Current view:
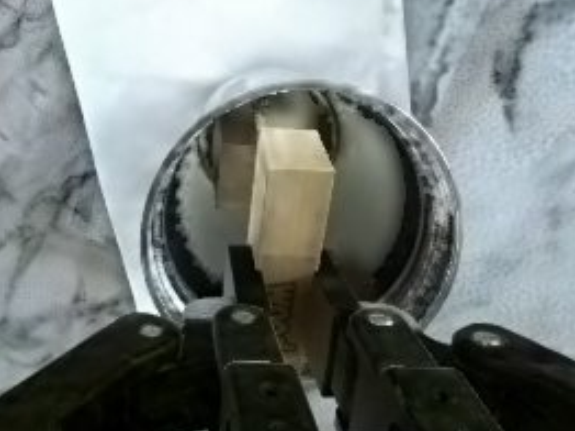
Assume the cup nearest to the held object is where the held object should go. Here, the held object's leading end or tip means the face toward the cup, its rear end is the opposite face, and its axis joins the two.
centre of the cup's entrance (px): (299, 248)
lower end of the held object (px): (272, 253)
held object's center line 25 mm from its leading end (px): (281, 307)
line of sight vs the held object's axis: 32°
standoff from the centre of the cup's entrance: 10.9 mm
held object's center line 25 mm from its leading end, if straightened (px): (280, 297)
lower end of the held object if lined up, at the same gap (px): (303, 264)
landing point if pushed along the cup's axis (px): (269, 237)
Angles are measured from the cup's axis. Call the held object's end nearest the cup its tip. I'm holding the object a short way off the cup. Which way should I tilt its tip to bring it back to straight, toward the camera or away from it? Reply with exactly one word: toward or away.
away
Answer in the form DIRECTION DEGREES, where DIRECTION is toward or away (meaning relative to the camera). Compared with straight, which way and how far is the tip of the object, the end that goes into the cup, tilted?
toward 6
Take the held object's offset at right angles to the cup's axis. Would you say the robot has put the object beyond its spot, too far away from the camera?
No
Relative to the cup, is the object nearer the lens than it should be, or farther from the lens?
Nearer
